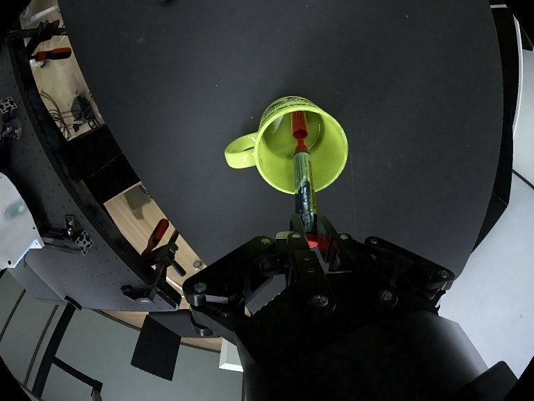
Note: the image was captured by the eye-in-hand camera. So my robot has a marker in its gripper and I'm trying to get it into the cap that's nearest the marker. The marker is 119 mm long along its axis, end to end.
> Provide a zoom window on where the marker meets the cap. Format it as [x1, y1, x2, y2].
[260, 100, 360, 200]
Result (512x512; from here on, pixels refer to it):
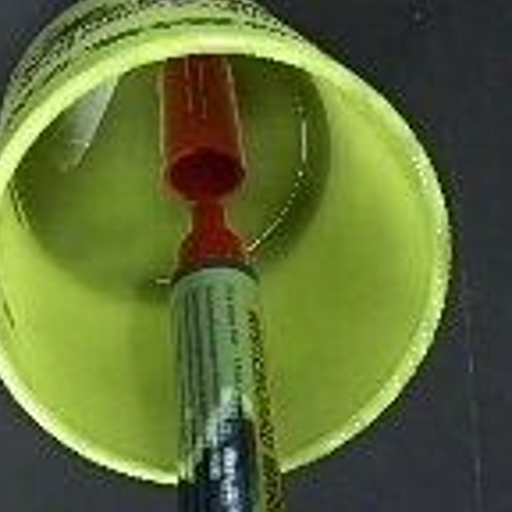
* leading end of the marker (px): [205, 193]
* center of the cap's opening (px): [204, 175]
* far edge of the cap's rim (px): [206, 198]
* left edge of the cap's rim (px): [169, 178]
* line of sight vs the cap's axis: 47°
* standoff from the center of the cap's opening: 6.8 mm
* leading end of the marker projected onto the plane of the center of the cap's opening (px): [203, 170]
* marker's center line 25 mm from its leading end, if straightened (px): [213, 287]

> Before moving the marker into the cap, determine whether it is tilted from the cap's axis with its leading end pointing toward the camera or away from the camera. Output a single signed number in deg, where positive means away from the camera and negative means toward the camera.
6

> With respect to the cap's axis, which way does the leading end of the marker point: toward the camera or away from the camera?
away

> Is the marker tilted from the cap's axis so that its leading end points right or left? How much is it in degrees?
left, 1°

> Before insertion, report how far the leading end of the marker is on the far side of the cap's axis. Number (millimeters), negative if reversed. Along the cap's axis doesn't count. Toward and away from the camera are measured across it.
-1.6
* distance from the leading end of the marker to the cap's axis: 1.6 mm
